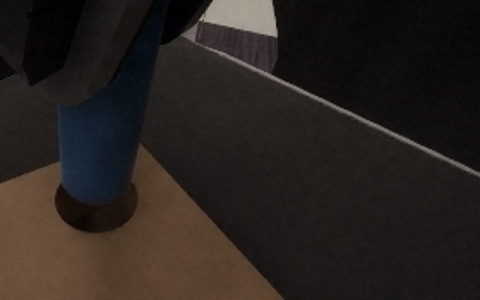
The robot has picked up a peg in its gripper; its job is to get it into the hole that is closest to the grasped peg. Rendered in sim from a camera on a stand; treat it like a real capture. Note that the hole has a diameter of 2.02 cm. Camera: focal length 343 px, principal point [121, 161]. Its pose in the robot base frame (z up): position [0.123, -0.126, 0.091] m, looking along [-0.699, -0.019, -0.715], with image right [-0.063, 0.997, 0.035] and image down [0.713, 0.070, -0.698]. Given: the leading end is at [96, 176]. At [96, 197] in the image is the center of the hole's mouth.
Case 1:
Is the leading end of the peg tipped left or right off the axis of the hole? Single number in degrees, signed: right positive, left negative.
-4
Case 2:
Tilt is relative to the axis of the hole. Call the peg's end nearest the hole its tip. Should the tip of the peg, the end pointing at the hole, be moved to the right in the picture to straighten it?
Yes
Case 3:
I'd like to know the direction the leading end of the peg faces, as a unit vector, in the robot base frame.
[-0.04, -0.08, -1.00]
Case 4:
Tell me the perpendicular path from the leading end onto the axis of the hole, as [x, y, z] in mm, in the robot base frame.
[-0.2, 0.0, 0.0]
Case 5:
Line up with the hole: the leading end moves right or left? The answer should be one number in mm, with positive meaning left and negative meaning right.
0.0
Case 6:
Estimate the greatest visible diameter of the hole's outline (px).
83 px
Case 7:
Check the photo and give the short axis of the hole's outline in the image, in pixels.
66 px
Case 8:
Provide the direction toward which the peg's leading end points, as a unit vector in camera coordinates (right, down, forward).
[-0.11, 0.66, 0.74]
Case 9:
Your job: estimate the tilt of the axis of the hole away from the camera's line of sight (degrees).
38°
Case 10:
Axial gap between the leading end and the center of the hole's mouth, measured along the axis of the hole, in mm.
7.6 mm
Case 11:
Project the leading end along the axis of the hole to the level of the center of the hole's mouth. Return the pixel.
[96, 197]
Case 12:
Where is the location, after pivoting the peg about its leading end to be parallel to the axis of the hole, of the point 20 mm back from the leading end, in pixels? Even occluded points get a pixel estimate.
[94, 104]
